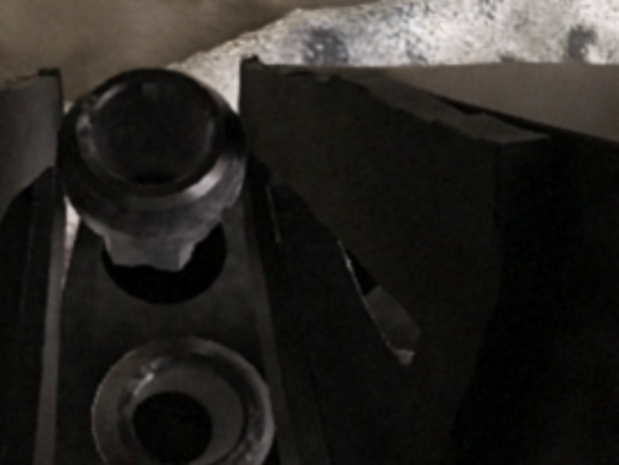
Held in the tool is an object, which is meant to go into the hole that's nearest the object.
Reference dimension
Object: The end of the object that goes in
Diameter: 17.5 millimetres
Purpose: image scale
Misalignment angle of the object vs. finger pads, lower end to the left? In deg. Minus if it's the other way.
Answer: 0
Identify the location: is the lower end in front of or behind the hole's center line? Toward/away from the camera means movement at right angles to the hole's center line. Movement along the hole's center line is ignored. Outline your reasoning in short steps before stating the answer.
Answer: Lower end at [152, 218], hole at [163, 245]
Gap along the axis ≈ 5.6 mm
Pushed straight in, it lands at [150, 231]
Its miss has a component of 10.6 px away from the viewer
Scale that way ≈ 6.22 px/mm
Offset = 10.6 / 6.22 = 1.7 mm
So: Behind
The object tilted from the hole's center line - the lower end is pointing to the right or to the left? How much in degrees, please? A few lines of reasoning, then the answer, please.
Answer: Lower end at [152, 218]
20 mm back along its center line: [151, 161]
If it were straight, that would be at [165, 160]
The difference has a component of 13.2 px to the left
At about 8.61 px/mm, that's 13.2 / 8.61 = 1.5 mm
Its upper end leans asin(1.5 / 20) = 4° that way, so its lower end points to the right
So: Right, 4°
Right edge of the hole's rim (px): [226, 258]
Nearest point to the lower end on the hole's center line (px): [166, 233]
